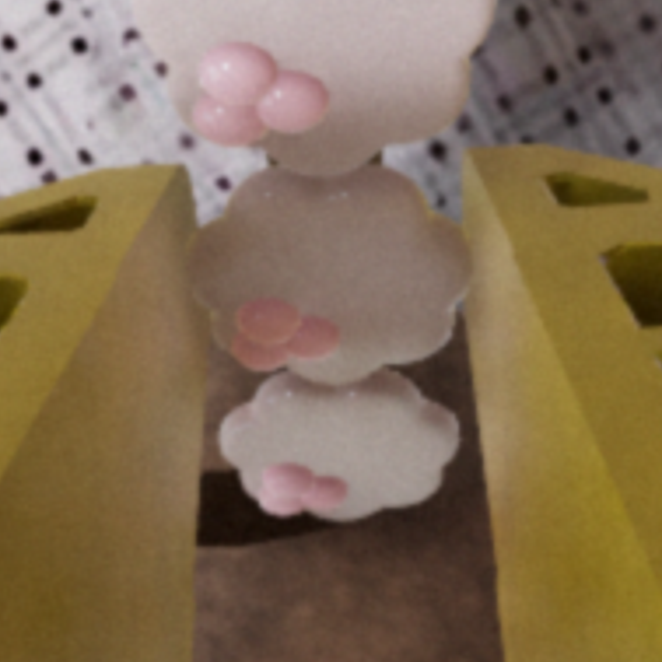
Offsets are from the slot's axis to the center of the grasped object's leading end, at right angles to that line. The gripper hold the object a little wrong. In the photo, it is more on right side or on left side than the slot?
Right side

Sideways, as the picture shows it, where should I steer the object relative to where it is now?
Further left

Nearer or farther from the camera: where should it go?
farther
